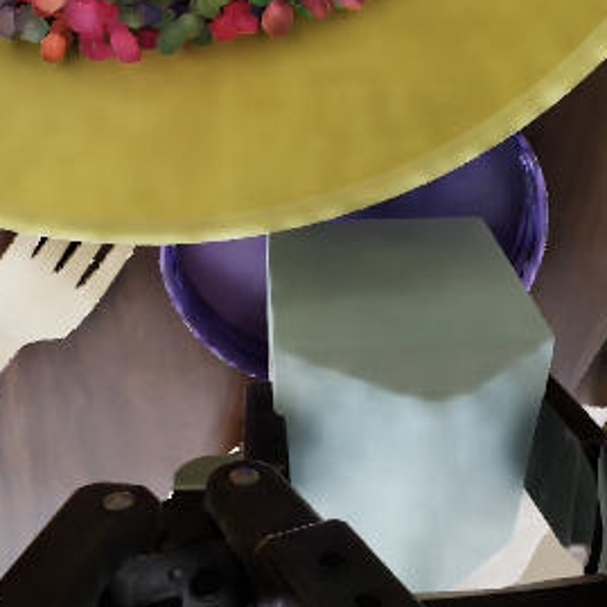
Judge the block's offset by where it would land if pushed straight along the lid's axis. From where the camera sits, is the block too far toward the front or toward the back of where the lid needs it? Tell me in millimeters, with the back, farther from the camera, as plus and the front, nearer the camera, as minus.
+16.6 mm
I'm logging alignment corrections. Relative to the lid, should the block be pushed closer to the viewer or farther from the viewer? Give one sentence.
It should be pushed closer to the viewer.
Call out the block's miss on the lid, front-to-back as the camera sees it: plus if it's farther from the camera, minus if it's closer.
+16.6 mm
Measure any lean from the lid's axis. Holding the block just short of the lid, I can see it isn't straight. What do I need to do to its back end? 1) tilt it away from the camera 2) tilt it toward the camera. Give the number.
1
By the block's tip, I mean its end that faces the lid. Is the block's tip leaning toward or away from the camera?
It's leaning away from the camera.
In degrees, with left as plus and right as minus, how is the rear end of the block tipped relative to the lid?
-2°
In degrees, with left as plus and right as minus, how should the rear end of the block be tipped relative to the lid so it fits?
+2°
